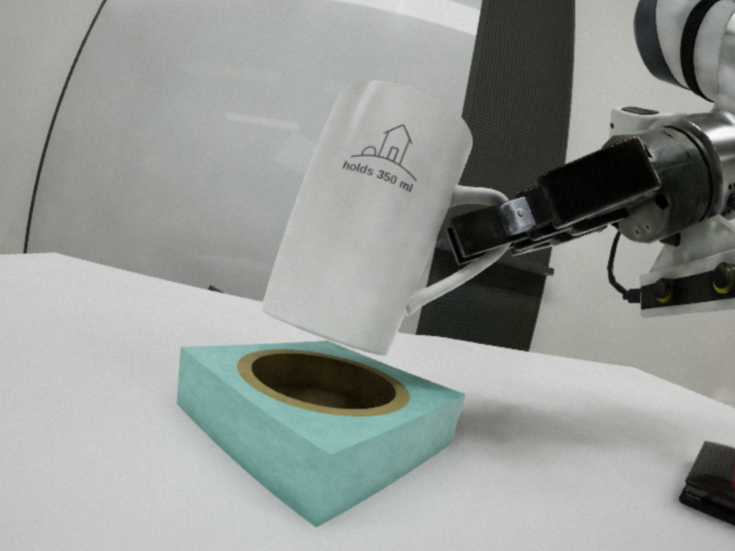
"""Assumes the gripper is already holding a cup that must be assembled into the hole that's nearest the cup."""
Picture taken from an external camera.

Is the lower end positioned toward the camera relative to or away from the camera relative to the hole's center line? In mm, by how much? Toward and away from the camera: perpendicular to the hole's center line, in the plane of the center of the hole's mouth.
2.7 mm away
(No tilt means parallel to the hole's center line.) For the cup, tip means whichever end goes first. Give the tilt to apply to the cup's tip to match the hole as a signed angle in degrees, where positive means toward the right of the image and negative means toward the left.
+8°
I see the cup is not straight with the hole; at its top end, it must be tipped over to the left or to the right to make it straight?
It must be tipped to the left.
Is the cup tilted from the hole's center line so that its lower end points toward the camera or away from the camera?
toward
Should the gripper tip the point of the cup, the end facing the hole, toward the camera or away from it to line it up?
Away from it
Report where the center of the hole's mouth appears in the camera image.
(324, 377)
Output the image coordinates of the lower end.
(323, 333)
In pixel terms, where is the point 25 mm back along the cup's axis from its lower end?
(339, 288)
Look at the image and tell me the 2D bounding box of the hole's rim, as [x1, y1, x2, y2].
[251, 353, 395, 409]
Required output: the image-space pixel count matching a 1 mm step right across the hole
1.9
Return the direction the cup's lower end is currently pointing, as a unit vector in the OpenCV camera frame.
[-0.33, 0.94, -0.11]
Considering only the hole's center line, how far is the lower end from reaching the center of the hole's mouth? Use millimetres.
22.9 mm
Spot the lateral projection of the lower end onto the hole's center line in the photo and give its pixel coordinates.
(332, 336)
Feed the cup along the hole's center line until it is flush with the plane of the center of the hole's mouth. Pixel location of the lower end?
(316, 374)
